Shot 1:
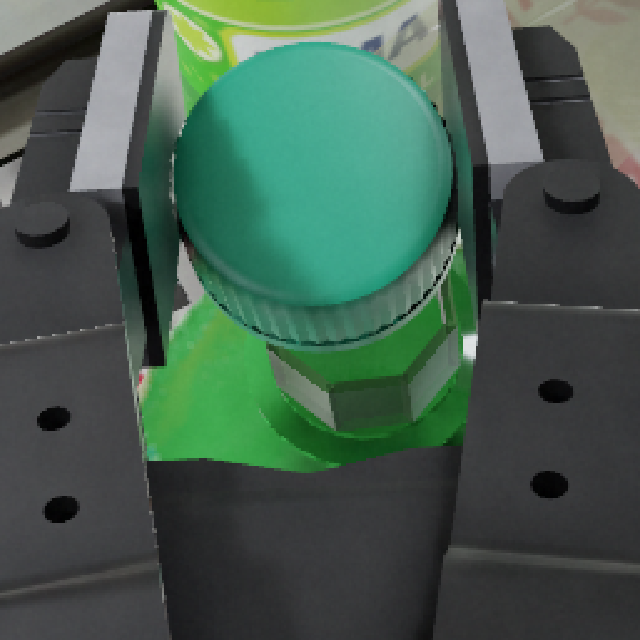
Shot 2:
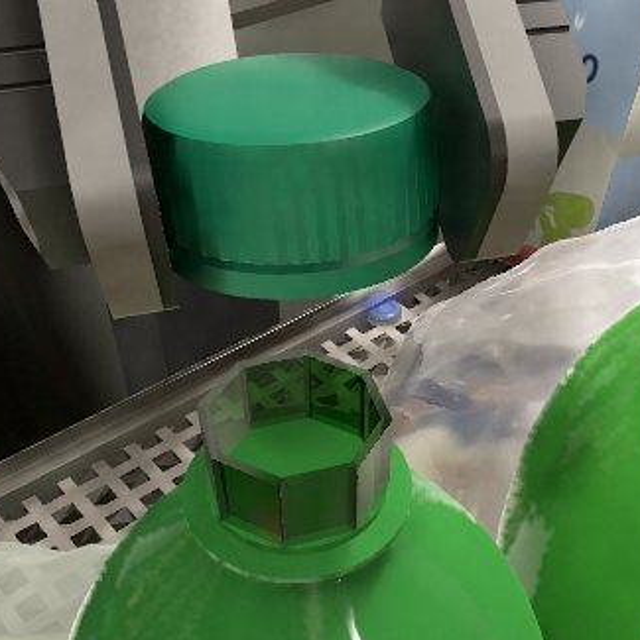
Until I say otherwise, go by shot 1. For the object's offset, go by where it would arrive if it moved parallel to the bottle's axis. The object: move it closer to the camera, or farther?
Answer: Farther
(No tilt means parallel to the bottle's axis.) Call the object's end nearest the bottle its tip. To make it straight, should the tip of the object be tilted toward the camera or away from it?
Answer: The tip should be tilted 10° toward the camera.
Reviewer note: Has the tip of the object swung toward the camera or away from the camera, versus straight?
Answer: The tip has swung 10° away from the camera.
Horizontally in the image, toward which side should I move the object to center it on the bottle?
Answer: The right.
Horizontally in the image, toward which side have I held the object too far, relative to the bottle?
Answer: The left.
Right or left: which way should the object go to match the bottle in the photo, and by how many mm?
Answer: Right, 2.5 mm
